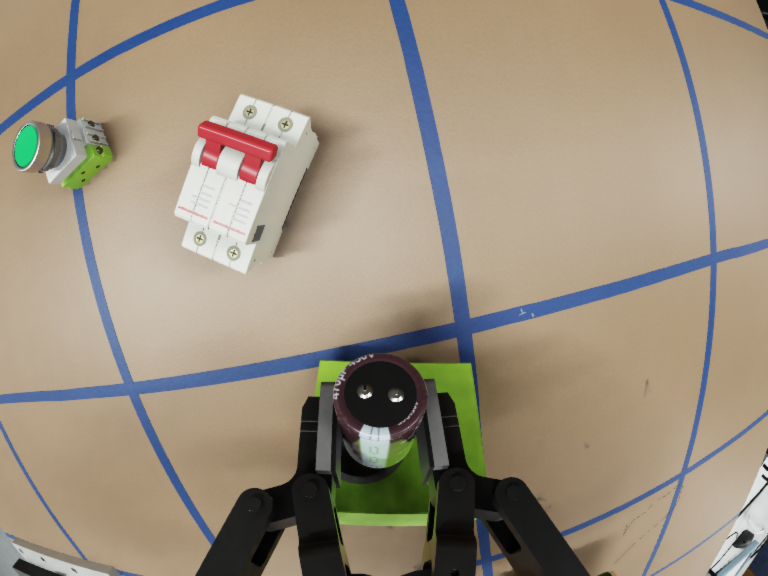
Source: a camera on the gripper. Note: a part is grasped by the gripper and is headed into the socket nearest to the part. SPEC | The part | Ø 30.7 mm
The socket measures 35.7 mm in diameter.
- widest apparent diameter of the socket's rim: 75 px
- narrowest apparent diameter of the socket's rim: 68 px
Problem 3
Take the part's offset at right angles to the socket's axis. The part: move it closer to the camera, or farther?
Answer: Farther
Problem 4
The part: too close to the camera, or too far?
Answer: Too close
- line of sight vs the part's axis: 16°
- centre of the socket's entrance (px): (361, 441)
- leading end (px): (378, 435)
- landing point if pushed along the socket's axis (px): (377, 445)
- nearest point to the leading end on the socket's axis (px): (360, 431)
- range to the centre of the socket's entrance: 17.8 cm
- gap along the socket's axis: 11.9 mm
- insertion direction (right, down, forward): [-0.02, 0.72, 0.70]
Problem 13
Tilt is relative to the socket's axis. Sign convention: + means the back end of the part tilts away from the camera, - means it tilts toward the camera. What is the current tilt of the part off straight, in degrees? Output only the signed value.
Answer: -7
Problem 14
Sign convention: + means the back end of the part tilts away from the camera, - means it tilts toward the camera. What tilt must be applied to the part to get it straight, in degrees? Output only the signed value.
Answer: +7
